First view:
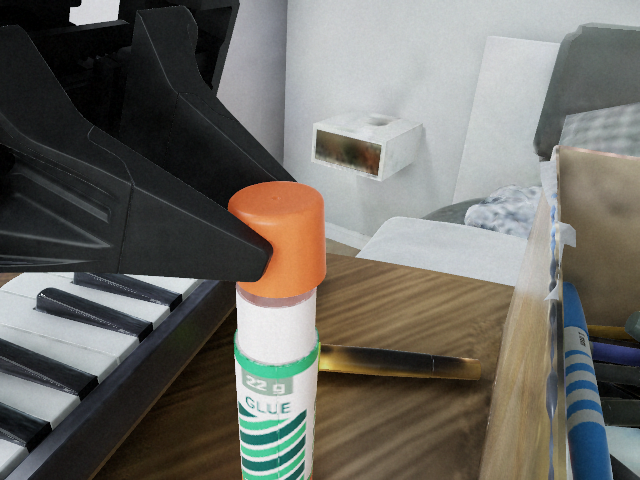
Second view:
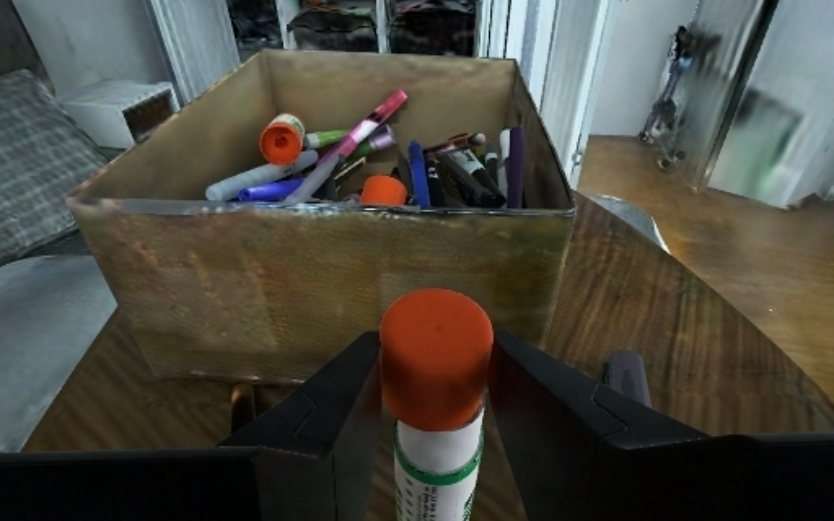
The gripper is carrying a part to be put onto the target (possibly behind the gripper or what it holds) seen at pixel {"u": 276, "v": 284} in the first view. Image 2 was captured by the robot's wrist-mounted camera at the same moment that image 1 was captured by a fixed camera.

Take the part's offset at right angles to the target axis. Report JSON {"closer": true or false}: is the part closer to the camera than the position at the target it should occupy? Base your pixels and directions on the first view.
{"closer": false}
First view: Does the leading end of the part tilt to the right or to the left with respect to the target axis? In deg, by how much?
3.3° right
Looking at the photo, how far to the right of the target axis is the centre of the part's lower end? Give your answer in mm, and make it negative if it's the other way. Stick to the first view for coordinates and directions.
1.3
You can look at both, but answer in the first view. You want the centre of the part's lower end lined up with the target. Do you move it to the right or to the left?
left
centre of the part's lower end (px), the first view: (281, 272)
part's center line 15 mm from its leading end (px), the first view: (277, 225)
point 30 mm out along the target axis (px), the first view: (275, 186)
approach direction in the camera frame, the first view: [-0.04, 0.87, 0.49]
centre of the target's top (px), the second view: (441, 391)
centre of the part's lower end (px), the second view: (432, 384)
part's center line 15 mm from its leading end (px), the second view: (434, 348)
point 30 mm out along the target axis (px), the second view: (447, 309)
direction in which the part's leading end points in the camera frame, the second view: [-0.02, 0.75, 0.67]
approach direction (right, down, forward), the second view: [-0.01, 0.78, 0.62]
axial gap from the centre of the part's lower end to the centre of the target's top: 2.6 mm
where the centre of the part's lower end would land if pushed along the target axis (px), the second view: (432, 390)
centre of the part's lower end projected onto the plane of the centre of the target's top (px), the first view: (281, 279)
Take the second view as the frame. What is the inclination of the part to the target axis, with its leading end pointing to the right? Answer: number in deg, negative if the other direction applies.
-0.8
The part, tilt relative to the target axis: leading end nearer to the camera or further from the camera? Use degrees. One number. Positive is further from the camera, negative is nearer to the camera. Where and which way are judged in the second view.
3.3
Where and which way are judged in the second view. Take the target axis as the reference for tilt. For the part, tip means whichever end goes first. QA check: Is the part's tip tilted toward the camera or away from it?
The tip is tilted 3.3° away from the camera.
